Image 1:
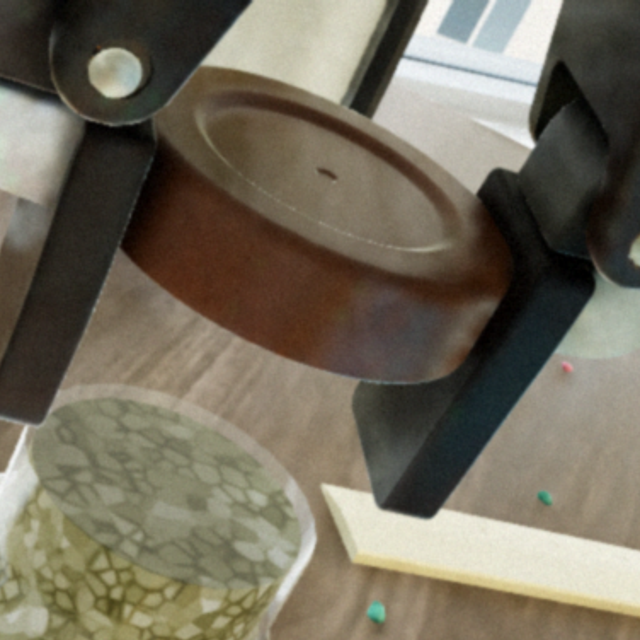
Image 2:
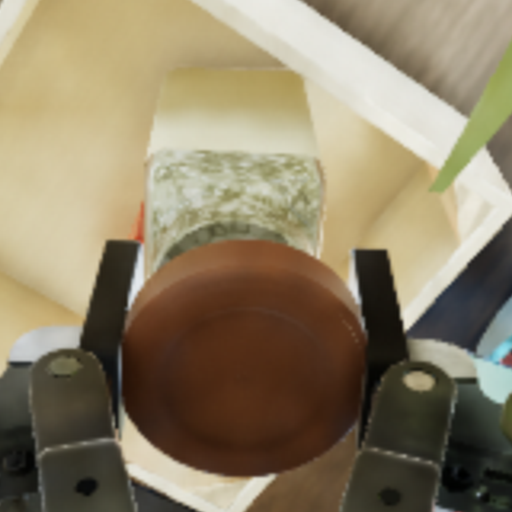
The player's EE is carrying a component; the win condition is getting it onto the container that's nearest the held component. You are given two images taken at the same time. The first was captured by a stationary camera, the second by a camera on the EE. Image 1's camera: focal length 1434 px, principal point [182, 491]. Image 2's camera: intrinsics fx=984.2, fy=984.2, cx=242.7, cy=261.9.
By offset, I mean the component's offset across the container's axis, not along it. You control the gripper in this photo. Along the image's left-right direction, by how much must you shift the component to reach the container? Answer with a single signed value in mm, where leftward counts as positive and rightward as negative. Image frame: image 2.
+2.3 mm

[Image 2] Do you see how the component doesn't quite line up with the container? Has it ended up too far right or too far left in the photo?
It's ended up too far right.

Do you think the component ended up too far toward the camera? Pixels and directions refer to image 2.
Yes

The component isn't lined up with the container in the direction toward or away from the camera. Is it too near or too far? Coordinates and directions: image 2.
Too near
